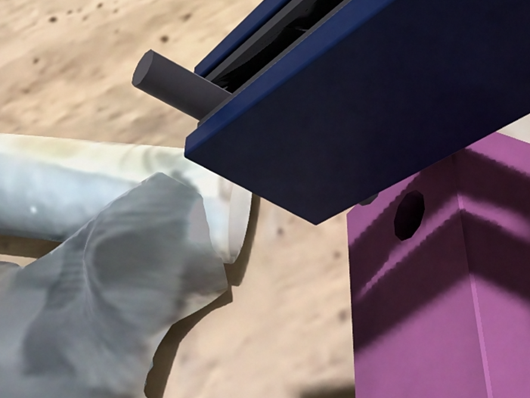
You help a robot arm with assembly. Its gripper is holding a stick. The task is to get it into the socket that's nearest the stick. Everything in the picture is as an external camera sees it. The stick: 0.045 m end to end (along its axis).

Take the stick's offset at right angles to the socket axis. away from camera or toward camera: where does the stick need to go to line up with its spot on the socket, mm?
away from camera, 3.5 mm
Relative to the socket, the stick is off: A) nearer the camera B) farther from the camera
A
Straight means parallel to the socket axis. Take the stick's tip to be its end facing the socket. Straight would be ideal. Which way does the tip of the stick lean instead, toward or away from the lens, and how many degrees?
Away from the lens, 10°
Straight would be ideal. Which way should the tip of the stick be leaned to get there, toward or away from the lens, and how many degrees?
Toward the lens, 10°
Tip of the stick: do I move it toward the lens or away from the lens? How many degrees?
Toward the lens, 10°
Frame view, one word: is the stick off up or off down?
up
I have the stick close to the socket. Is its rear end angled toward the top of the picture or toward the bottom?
Top
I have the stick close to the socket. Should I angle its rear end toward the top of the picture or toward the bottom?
Bottom
